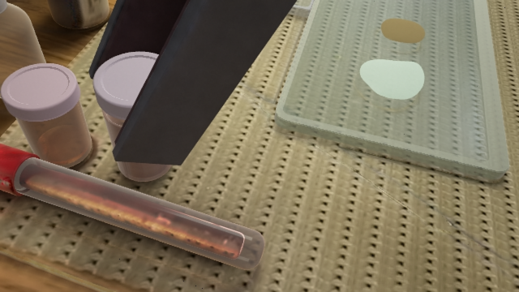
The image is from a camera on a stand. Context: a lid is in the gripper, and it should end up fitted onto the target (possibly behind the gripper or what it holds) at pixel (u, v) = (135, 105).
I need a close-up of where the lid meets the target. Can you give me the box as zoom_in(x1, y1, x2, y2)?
zoom_in(50, 20, 250, 220)
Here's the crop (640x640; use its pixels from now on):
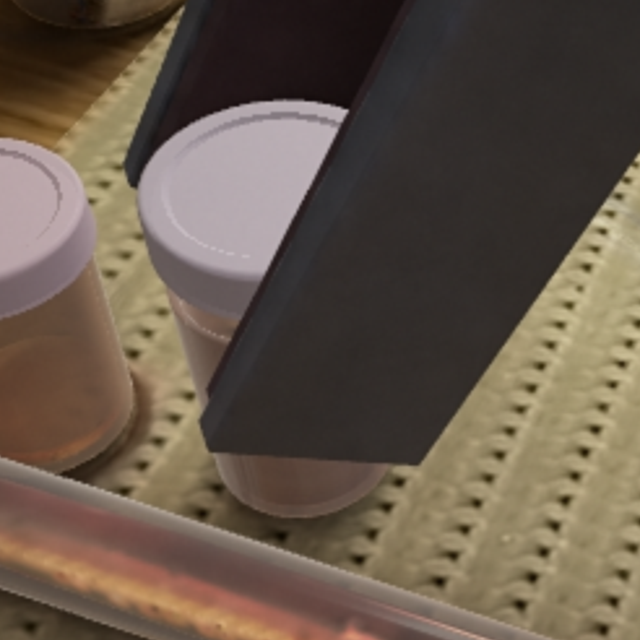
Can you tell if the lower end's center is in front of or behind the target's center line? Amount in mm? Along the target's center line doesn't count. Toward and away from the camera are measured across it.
12 mm in front
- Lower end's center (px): (284, 229)
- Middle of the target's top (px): (272, 272)
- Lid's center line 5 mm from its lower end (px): (276, 186)
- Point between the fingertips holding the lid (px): (271, 303)
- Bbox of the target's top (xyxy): [166, 204, 377, 348]
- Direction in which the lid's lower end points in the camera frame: [-0.07, 0.64, 0.76]
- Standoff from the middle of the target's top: 17 mm
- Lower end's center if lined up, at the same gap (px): (248, 145)
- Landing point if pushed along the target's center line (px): (307, 354)
